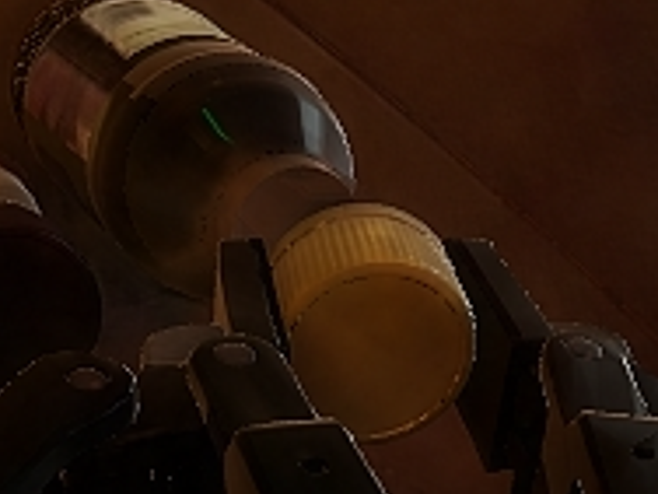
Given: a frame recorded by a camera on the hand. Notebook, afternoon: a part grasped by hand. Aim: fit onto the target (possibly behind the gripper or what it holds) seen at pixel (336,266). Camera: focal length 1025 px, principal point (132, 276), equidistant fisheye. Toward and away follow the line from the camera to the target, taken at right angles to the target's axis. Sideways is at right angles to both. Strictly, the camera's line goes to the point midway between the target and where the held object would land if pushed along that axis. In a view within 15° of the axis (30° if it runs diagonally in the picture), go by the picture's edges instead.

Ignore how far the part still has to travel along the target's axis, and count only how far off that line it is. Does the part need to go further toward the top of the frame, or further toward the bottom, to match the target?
Further toward the top

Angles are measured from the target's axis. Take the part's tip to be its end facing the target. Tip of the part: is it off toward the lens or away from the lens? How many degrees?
Away from the lens, 7°

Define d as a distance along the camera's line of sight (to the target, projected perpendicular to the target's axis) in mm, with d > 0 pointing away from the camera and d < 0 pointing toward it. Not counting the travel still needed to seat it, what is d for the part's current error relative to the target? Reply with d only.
3.0

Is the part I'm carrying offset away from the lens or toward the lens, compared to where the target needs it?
It's offset away from the lens.

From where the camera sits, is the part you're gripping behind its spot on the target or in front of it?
Behind

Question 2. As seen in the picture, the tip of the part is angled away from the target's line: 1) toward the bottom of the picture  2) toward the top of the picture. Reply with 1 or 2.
2

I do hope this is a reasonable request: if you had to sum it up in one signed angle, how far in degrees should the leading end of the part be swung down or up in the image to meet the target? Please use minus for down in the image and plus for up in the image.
-16°

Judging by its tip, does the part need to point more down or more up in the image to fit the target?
down
